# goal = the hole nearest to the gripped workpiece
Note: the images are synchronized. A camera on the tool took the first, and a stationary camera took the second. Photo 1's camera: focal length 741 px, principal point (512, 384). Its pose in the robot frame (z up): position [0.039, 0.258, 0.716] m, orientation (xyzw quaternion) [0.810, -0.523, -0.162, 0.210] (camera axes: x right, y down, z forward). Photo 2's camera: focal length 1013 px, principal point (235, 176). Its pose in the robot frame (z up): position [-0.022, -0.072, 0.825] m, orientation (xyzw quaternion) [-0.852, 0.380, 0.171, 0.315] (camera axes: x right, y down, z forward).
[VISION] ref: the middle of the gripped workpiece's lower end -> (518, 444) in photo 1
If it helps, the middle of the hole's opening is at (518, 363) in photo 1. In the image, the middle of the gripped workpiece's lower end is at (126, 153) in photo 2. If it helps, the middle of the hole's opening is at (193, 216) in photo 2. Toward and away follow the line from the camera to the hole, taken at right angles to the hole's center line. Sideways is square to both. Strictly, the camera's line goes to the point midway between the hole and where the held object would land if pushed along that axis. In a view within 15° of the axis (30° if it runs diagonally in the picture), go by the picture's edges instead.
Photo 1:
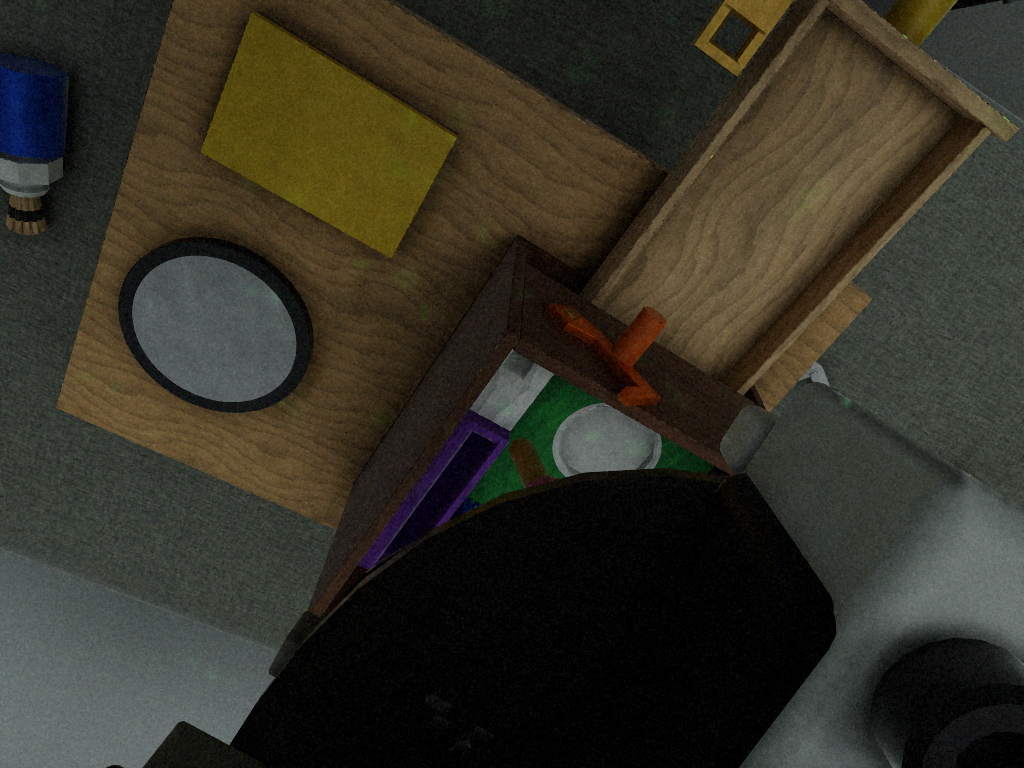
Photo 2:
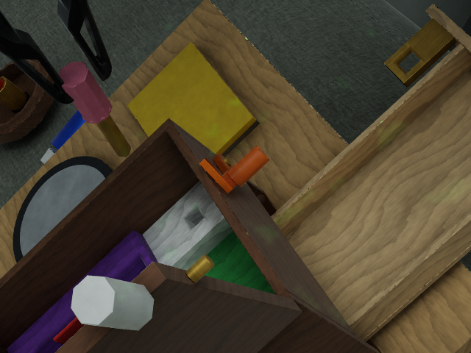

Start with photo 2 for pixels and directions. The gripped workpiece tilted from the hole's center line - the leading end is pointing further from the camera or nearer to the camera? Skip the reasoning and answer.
further
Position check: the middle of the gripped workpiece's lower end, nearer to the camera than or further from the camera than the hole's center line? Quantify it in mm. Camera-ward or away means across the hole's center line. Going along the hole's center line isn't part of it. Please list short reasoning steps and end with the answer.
Photo 2: leading end at (126, 153), hole at (193, 216)
Photo 1: leading end at (518, 444), hole at (518, 363)
Let g be the gap along the axis, d the offset away from photo 2's camera, and s the offset downward in photo 2
s ≈ -5.8 mm
In photo 2 it looks 35.3 mm out along the axis: 0.68 g + 0.74 d + 0.01 s = 35.3
In photo 1 it looks 1.7 mm across the axis (right is positive): -0.98 d - 0.2 s = 1.7
Solving: g = 52.6 mm, d = -0.6 mm
So: 0.6 mm nearer
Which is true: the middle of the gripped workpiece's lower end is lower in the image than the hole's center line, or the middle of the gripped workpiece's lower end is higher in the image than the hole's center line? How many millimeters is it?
5.8 mm higher
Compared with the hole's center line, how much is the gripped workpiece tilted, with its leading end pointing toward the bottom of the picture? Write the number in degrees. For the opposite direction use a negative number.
13
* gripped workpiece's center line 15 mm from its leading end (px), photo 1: (531, 470)
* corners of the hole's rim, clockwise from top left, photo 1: (513, 347), (535, 360), (521, 378), (500, 366)
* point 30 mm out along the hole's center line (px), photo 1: (514, 413)
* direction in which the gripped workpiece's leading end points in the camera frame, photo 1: [-0.19, -0.34, 0.92]
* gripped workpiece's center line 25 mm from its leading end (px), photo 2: (101, 117)
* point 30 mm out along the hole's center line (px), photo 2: (151, 188)
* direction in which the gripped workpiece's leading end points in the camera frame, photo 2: [0.27, 0.51, 0.81]
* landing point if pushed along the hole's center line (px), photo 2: (201, 206)
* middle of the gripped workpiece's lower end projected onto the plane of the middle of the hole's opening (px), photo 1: (524, 348)
